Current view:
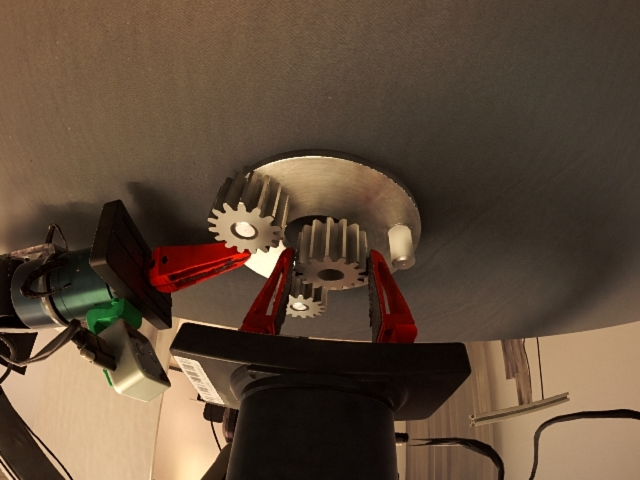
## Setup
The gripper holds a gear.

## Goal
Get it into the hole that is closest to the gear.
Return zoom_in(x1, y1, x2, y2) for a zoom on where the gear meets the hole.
zoom_in(230, 120, 450, 340)
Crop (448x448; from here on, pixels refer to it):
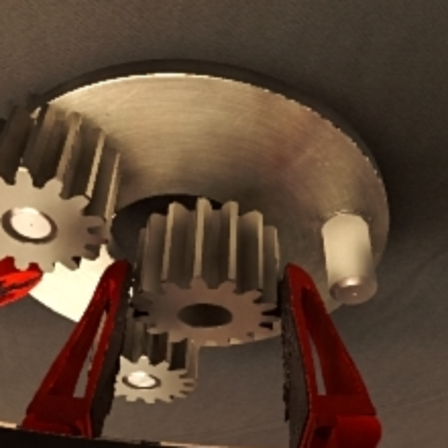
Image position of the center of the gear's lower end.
[209, 241]
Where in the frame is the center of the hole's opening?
[181, 247]
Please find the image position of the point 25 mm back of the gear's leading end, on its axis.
[205, 314]
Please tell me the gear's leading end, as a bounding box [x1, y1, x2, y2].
[140, 197, 279, 277]
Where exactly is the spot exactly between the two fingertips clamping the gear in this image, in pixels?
[208, 264]
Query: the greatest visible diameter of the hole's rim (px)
152 px
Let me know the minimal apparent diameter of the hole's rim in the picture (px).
95 px
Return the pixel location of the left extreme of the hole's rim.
[105, 242]
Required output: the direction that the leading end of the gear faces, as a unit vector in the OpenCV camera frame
[0.07, -0.82, 0.56]
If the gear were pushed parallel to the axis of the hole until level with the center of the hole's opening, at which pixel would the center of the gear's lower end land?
[210, 220]
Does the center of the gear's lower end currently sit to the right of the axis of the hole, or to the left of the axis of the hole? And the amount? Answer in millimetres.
right, 8.8 mm
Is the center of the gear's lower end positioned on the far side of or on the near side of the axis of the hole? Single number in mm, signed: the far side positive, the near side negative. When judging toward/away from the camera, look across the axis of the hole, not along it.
-14.6
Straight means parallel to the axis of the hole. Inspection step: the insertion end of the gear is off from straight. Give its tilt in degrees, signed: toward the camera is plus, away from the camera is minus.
4.3°
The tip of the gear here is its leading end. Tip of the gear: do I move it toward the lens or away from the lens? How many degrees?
Away from the lens, 4.3°
